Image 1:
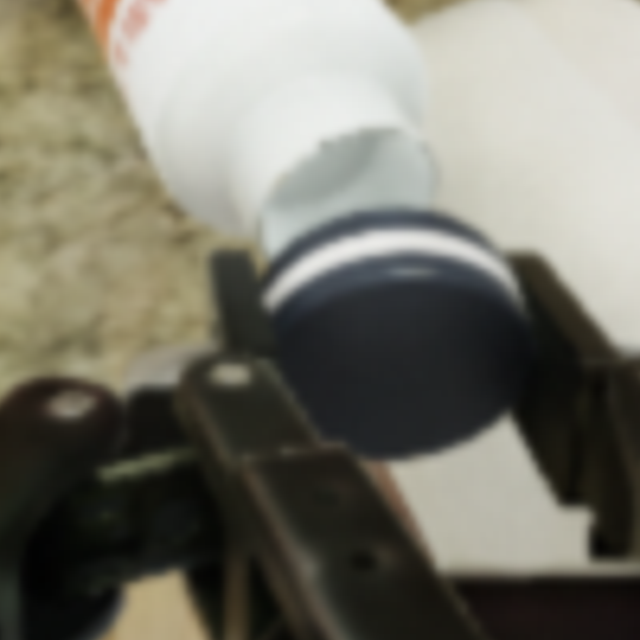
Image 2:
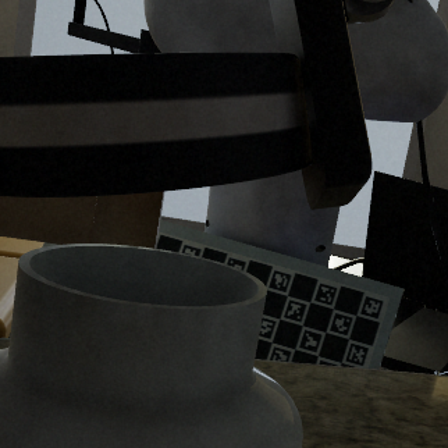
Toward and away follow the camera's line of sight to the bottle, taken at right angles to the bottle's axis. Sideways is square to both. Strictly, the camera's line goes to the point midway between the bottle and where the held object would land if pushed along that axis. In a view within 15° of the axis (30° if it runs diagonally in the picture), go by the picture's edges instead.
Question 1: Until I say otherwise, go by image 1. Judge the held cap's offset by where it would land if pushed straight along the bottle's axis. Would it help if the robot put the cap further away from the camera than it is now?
No
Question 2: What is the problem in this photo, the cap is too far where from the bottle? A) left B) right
A
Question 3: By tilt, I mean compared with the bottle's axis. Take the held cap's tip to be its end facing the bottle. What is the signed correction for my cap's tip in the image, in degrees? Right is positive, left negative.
-14°
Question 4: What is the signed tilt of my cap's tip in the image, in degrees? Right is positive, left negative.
14°
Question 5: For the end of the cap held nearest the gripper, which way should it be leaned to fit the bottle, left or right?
right
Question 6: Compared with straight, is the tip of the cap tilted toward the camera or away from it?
The tip is tilted 10° away from the camera.
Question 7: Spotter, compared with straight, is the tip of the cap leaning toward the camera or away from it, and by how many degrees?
Away from the camera, 10°
